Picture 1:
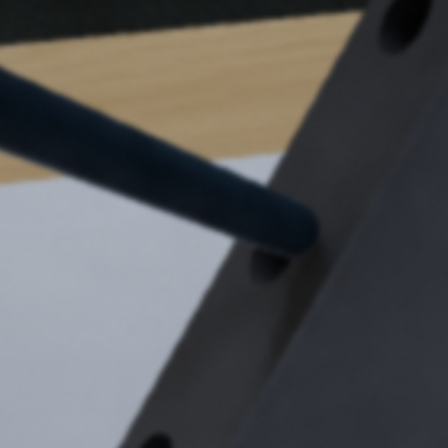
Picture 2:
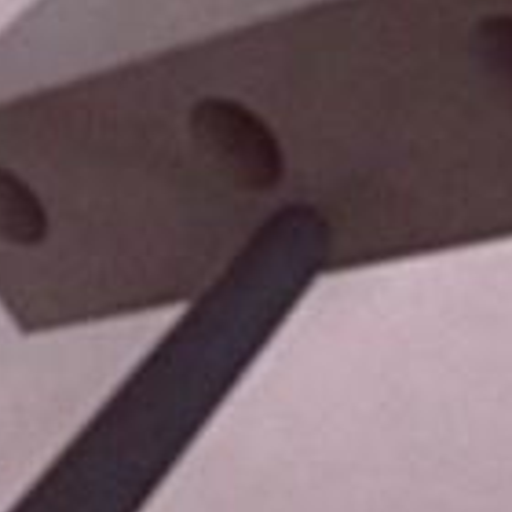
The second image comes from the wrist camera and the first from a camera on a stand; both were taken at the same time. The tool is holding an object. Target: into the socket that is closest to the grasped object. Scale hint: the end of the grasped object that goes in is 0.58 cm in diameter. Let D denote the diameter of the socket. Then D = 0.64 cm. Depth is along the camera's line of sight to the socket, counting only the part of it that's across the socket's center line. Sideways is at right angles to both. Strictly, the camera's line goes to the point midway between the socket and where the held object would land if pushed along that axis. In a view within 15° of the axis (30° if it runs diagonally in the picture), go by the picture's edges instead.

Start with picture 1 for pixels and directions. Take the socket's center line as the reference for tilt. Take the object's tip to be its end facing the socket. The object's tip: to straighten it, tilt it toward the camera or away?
Toward, by 3°.

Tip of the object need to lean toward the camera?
Yes

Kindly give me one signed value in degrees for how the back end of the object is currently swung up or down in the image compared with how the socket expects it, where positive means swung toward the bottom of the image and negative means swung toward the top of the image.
+4°

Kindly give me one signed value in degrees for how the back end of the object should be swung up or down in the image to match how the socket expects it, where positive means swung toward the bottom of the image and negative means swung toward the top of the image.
-4°

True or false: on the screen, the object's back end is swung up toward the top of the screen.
False

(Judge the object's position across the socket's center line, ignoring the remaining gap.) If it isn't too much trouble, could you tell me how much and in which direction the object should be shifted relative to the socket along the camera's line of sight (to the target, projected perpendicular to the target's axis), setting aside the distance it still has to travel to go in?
5.8 mm away from the camera

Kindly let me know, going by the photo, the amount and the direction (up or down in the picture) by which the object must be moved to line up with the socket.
Down, 2.3 mm
